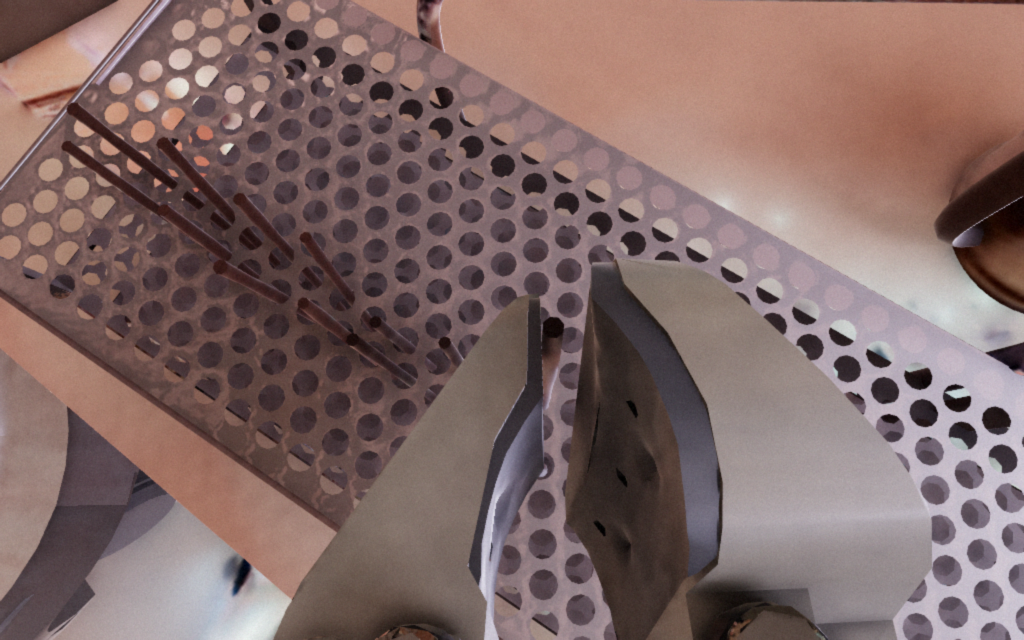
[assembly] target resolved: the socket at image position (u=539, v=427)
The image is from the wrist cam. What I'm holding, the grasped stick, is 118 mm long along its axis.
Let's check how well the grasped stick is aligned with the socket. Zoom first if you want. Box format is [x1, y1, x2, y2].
[500, 340, 620, 460]
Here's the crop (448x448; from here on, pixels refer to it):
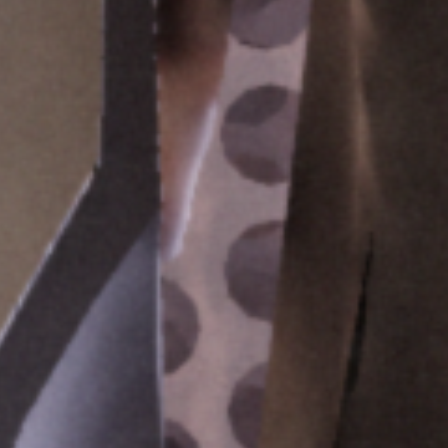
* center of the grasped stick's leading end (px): [161, 241]
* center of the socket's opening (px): [148, 327]
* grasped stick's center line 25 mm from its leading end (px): [165, 212]
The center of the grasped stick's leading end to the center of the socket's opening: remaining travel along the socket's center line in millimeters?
Hard to tell from nearly end-on: about 0 to 12 mm. A look from the side would help.
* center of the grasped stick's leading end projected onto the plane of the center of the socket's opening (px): [161, 247]
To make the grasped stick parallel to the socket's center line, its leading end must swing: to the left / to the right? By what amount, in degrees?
0°
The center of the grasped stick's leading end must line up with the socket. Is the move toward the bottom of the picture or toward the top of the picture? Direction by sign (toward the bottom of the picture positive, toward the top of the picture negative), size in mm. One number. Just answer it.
6.2
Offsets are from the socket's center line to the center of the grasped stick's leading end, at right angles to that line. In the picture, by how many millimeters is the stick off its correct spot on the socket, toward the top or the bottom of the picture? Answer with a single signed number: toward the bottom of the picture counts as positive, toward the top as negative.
-6.2 mm
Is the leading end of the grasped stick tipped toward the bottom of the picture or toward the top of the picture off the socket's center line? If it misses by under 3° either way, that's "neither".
neither
